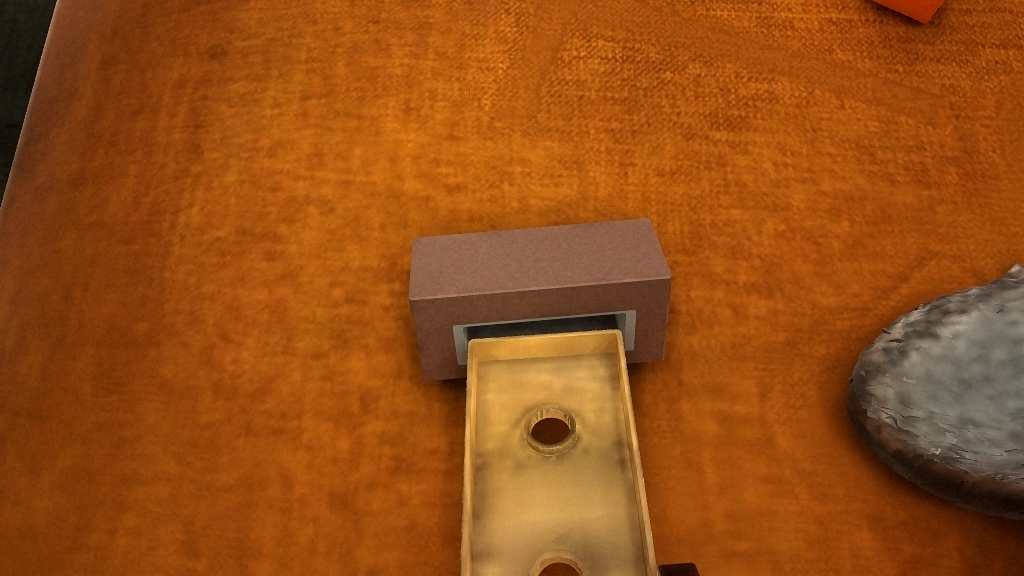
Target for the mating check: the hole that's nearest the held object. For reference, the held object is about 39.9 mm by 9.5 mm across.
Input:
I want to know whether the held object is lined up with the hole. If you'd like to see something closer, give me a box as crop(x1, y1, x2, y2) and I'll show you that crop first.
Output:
crop(340, 196, 720, 576)
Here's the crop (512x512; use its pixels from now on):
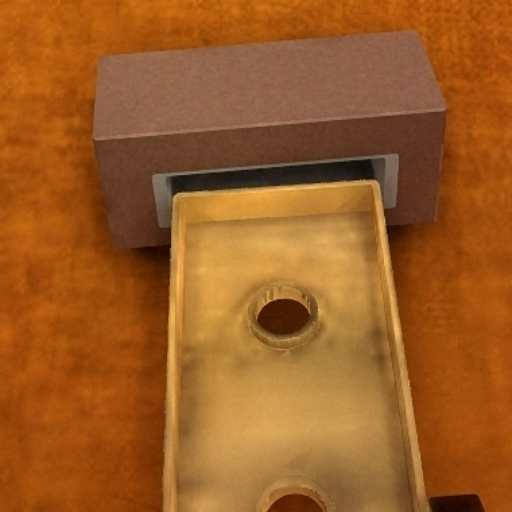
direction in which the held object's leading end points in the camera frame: [-0.01, -0.71, 0.70]
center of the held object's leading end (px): x=276, y=200
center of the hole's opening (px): x=276, y=191
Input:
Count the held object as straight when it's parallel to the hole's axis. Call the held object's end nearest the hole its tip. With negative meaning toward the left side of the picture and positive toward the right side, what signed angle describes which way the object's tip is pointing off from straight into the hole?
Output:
+4°
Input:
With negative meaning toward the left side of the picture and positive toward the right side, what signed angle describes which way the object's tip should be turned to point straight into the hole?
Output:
-4°
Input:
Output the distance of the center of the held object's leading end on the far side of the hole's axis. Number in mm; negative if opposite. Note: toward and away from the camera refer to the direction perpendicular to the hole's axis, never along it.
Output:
0
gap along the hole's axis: 3 mm
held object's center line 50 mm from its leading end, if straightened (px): x=307, y=416
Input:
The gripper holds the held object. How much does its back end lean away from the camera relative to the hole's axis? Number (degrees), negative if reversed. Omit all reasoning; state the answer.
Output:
+7
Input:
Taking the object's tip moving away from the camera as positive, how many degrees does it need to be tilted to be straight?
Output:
7°
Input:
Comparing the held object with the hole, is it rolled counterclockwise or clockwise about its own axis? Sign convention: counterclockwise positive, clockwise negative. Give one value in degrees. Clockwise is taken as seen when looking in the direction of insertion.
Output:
+2
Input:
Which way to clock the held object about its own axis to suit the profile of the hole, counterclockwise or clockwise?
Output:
clockwise
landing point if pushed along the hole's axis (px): x=275, y=190
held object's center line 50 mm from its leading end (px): x=289, y=438
